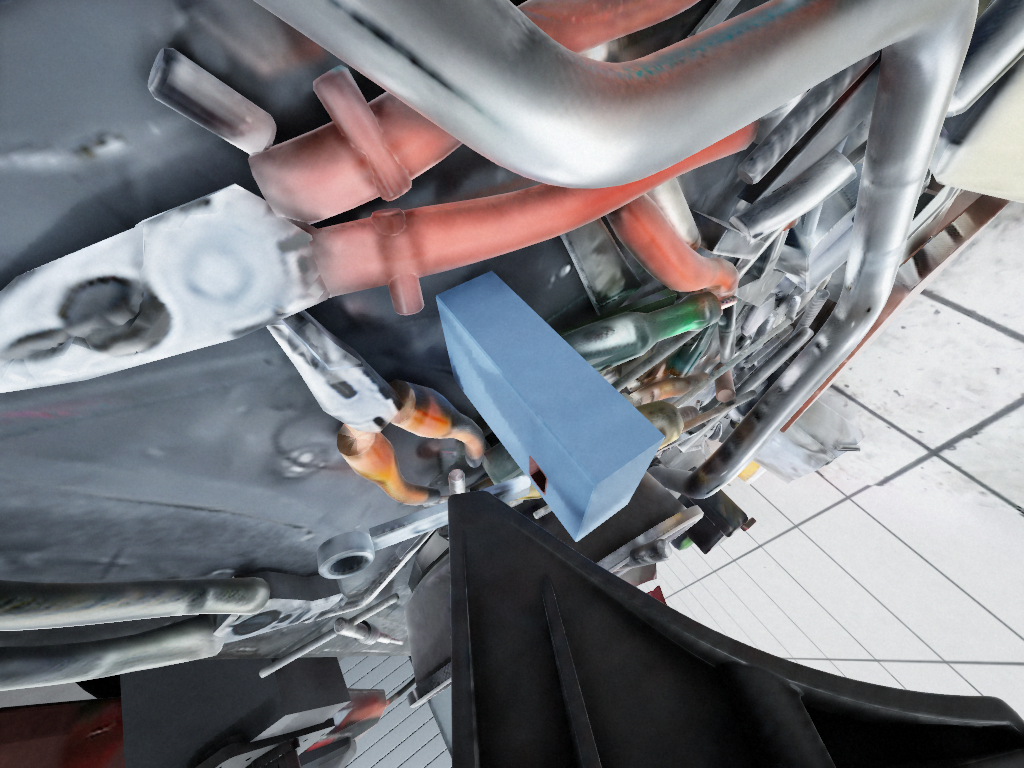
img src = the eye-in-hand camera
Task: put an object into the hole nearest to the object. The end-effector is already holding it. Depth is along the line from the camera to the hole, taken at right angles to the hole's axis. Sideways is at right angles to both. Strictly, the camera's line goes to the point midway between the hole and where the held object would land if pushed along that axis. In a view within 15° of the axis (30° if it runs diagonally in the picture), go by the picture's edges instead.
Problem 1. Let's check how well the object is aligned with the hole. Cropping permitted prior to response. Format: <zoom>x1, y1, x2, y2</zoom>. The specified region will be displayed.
<zoom>480, 430, 580, 530</zoom>
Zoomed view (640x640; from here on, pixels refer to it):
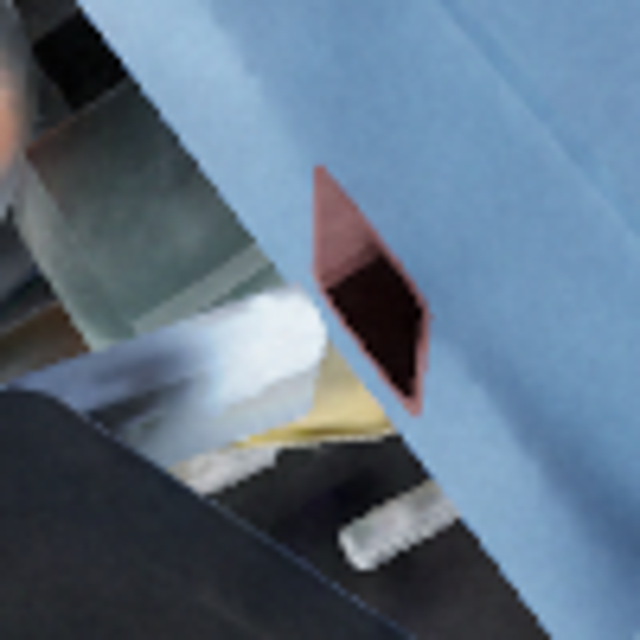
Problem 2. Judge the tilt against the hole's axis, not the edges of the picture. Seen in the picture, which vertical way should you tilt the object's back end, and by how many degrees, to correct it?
Down, 13°
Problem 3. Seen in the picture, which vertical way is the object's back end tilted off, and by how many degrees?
Up, 13°
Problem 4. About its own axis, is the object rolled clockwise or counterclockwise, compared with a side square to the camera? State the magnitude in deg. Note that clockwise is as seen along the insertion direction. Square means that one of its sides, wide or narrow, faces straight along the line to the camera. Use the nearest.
counterclockwise, 28°
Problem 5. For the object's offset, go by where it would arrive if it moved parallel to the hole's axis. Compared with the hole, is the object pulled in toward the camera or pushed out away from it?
Pulled in
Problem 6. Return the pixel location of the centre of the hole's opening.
[367, 294]
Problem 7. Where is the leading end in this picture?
[302, 349]
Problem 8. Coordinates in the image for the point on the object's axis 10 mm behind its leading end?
[127, 412]
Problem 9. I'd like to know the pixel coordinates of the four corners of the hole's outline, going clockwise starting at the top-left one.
[321, 170], [423, 302], [412, 411], [318, 286]
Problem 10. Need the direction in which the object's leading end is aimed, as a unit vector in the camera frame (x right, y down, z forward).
[0.91, -0.24, 0.33]
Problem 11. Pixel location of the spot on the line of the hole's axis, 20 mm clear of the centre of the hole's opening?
[66, 491]
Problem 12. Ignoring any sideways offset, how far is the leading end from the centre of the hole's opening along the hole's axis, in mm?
7 mm
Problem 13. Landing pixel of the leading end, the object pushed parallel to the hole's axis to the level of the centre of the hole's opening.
[405, 281]
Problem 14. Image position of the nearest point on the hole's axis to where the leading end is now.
[269, 358]
